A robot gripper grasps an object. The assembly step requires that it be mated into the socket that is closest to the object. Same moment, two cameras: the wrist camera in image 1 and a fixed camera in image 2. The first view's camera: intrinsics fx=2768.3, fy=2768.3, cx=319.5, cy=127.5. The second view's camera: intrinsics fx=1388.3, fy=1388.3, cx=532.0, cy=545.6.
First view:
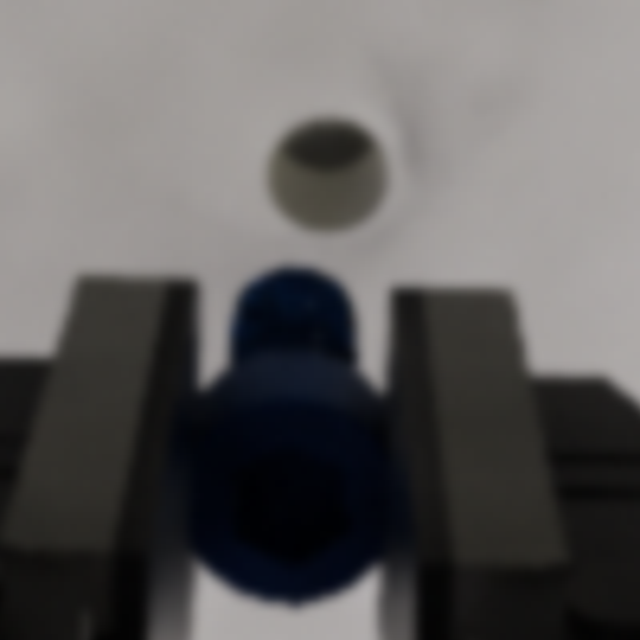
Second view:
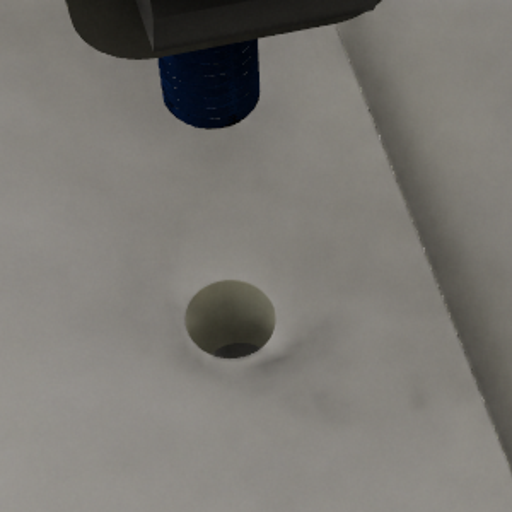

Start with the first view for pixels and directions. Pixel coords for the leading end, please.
(293, 321)
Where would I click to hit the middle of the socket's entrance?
(328, 176)
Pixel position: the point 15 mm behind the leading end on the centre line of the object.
(291, 412)
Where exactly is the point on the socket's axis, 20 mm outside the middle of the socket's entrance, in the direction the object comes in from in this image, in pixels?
(331, 277)
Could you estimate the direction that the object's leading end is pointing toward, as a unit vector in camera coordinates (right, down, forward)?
[0.00, -0.29, 0.96]
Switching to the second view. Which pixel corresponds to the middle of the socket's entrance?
(230, 318)
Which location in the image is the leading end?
(211, 91)
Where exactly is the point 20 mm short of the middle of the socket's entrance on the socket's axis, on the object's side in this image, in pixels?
(212, 206)
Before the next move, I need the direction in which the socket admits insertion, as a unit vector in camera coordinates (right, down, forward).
[-0.12, 0.35, 0.93]
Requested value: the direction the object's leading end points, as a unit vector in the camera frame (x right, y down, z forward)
[-0.15, 0.37, 0.92]
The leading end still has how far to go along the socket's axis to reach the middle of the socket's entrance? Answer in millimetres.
32 mm
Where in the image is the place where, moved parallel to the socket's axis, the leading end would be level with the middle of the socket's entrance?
(241, 292)
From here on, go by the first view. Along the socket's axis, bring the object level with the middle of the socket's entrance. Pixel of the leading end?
(293, 152)
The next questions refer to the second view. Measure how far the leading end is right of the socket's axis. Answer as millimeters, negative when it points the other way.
1
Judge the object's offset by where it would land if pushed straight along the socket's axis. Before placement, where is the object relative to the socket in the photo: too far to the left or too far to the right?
It's too far to the right.
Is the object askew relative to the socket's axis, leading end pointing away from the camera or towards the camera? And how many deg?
1° towards
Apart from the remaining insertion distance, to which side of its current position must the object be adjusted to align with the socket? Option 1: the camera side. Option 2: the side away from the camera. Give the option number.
1
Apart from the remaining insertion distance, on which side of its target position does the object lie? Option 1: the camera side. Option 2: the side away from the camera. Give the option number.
2
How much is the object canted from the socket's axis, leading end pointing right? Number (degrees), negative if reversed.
-2
